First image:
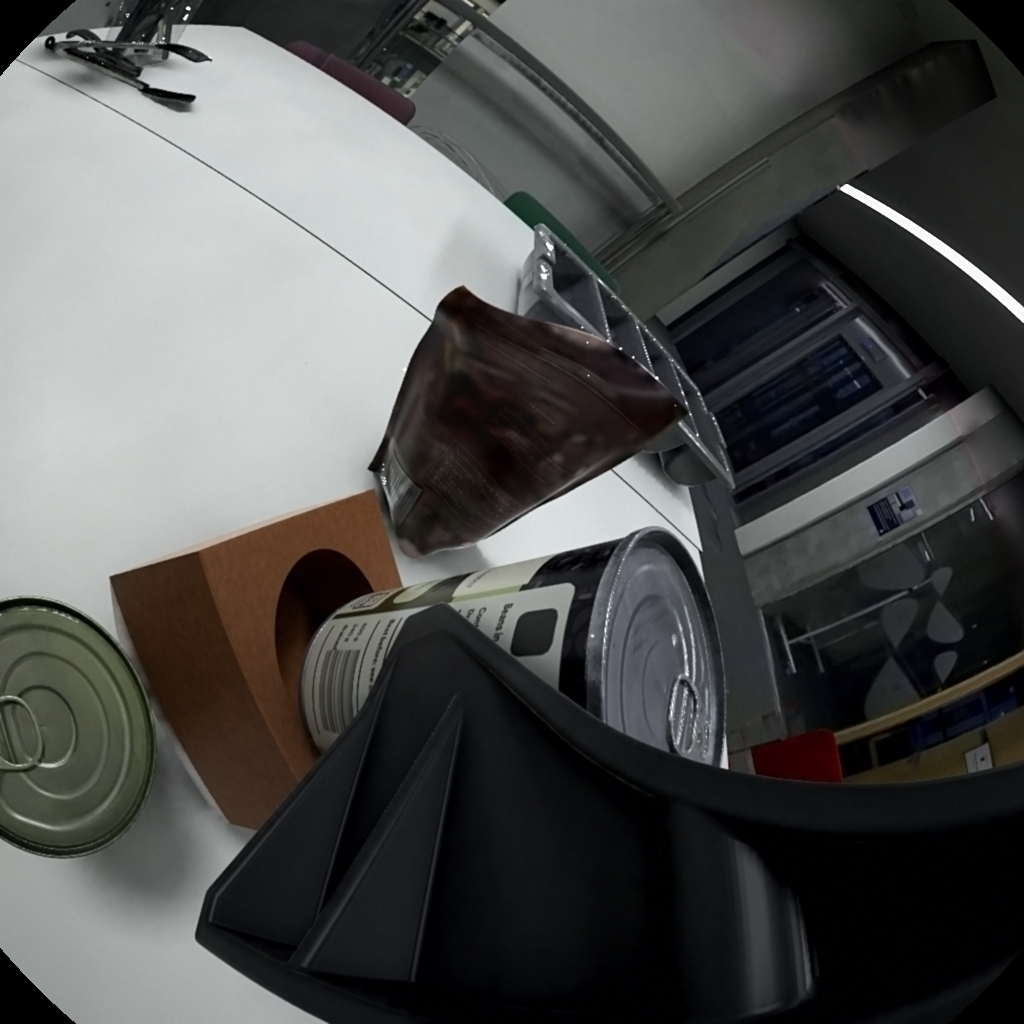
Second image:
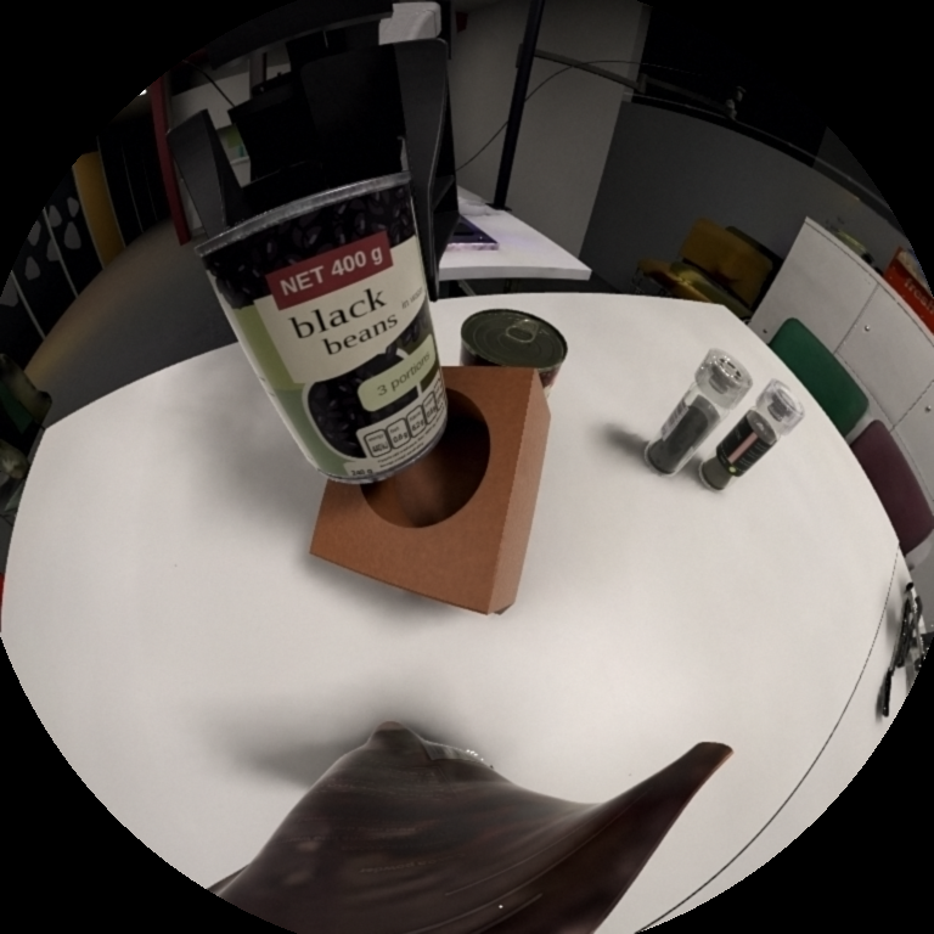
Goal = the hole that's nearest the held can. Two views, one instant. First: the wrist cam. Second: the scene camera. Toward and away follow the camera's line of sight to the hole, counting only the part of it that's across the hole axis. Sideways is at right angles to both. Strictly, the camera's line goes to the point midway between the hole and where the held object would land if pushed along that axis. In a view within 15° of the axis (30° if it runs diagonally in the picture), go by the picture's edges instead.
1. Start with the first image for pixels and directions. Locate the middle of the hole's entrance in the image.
(341, 645)
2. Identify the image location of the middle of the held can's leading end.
(387, 692)
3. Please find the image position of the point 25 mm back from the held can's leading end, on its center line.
(432, 696)
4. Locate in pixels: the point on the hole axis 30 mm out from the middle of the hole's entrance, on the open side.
(410, 637)
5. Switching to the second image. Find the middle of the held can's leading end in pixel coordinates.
(374, 424)
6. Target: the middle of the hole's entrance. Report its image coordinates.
(418, 453)
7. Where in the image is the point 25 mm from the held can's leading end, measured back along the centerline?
(359, 383)
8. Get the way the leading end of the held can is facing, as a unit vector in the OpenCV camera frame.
[0.10, 0.62, 0.78]
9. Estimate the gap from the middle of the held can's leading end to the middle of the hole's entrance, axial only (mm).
17.3
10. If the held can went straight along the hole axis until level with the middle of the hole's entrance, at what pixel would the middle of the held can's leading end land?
(393, 436)
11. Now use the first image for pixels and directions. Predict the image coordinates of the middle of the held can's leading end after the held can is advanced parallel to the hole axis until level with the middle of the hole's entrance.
(348, 694)
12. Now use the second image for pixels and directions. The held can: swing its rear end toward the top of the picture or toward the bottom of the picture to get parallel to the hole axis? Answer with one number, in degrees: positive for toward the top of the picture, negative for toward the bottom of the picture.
-25.3
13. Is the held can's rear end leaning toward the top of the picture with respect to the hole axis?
yes
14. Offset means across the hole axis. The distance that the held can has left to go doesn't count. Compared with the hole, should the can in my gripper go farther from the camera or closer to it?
It should go closer to the camera.
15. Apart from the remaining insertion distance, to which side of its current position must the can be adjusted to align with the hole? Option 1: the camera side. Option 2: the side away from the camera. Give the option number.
1
